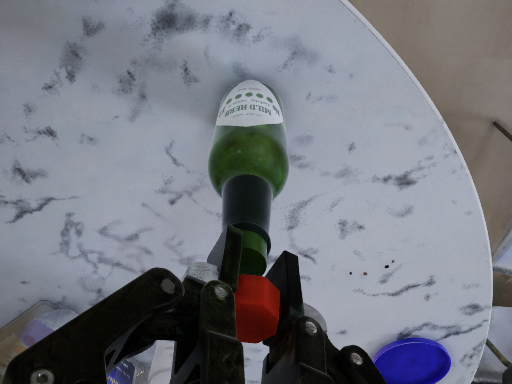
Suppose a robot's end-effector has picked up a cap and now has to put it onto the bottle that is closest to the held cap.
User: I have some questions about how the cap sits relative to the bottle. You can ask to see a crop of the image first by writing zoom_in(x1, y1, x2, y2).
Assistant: zoom_in(190, 230, 310, 350)
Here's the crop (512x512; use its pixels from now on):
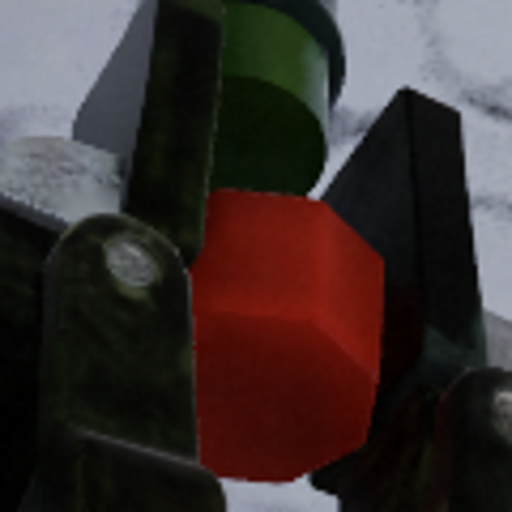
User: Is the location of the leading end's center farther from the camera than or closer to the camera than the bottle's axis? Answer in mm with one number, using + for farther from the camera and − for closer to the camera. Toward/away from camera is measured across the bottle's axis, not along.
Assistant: 1.9
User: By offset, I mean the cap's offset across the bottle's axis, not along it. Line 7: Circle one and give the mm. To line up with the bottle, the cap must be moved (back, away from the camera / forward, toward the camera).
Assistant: Forward, toward the camera, 1.9 mm
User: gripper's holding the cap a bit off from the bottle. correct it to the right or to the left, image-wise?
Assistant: to the left
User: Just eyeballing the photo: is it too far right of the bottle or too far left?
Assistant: It's too far right.
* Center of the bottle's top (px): [228, 151]
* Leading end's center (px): [255, 282]
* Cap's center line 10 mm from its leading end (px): [251, 364]
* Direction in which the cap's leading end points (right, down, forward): [0.03, -0.53, 0.84]
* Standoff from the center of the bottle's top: 15.9 mm
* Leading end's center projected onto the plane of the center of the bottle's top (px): [259, 166]
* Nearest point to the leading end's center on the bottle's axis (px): [222, 266]
